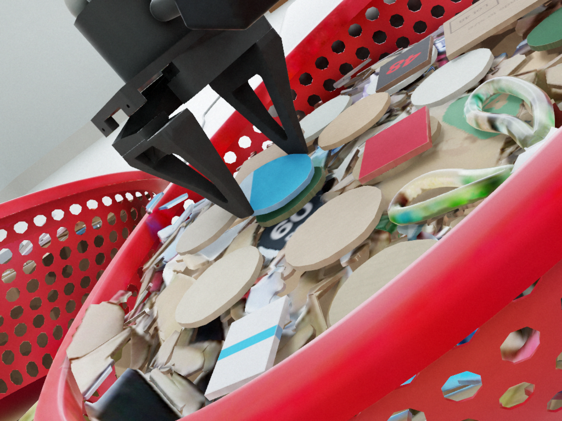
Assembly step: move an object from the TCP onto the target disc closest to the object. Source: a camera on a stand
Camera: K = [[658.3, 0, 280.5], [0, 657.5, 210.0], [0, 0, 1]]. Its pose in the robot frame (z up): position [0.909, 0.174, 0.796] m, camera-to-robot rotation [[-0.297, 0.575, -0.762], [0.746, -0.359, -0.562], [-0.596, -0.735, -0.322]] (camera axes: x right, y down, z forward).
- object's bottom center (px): (274, 185)
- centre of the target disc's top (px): (287, 194)
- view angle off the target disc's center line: 72°
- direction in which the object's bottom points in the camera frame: [0.45, 0.75, 0.48]
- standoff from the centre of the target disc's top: 6.6 mm
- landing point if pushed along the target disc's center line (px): (281, 193)
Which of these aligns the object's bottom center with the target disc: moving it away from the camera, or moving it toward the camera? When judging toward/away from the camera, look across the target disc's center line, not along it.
toward
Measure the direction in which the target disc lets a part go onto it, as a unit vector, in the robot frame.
[0.00, 0.00, -1.00]
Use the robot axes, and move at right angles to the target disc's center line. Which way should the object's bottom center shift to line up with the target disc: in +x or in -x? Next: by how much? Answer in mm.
5.8 mm +x
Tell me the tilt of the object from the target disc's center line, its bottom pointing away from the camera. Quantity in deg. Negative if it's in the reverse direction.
10
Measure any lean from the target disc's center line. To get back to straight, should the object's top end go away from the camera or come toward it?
Away
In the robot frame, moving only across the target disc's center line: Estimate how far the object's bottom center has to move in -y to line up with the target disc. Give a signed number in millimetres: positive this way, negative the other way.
-7.5
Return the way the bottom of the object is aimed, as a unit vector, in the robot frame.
[-0.07, -0.20, -0.98]
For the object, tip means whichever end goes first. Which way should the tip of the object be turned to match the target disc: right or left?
Right
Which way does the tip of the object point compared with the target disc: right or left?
Left
